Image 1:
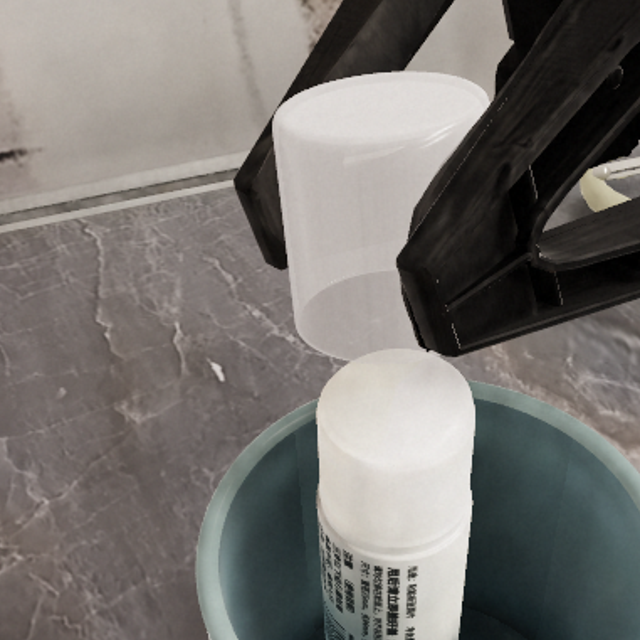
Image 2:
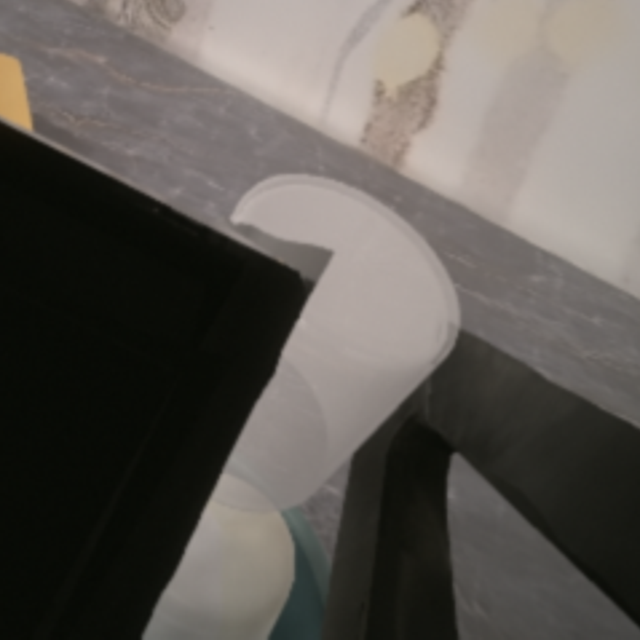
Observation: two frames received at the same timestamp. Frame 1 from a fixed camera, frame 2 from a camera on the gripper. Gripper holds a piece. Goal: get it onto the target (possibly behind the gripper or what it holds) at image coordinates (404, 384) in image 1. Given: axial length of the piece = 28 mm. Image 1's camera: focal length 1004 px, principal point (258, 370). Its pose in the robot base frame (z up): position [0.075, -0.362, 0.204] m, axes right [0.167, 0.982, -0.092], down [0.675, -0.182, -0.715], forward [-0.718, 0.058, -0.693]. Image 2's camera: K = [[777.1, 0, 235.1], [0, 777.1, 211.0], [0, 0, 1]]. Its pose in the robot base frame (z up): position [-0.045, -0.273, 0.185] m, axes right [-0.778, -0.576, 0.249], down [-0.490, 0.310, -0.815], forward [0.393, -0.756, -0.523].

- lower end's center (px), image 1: (392, 312)
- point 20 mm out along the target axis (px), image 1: (405, 276)
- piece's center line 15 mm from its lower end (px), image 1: (385, 205)
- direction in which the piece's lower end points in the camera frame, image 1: [0.13, 0.84, 0.52]
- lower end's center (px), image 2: (238, 410)
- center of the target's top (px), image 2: (215, 534)
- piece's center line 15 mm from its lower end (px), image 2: (295, 335)
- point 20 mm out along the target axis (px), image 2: (256, 429)
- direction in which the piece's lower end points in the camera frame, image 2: [-0.41, 0.69, 0.59]
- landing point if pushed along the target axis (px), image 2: (205, 501)
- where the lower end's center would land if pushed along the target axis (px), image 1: (392, 406)
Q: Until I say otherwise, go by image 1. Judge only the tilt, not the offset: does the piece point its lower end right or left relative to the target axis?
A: right
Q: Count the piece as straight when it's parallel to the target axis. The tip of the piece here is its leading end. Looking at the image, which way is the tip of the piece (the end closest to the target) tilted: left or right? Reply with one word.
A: right
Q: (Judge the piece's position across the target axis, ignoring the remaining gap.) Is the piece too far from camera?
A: No
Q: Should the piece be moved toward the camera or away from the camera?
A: away from the camera
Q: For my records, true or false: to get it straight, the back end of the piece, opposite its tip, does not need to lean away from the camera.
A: True
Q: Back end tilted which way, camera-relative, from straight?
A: Away from the camera.
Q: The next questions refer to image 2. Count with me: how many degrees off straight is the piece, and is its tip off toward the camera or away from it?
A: 4 degrees, away from the camera.
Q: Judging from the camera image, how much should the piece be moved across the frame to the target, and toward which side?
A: 2.7 mm toward the right
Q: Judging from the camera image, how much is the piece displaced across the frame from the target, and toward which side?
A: 2.7 mm toward the left
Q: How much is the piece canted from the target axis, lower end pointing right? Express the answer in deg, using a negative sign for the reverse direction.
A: -12
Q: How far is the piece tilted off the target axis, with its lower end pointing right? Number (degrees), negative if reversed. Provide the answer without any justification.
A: -12
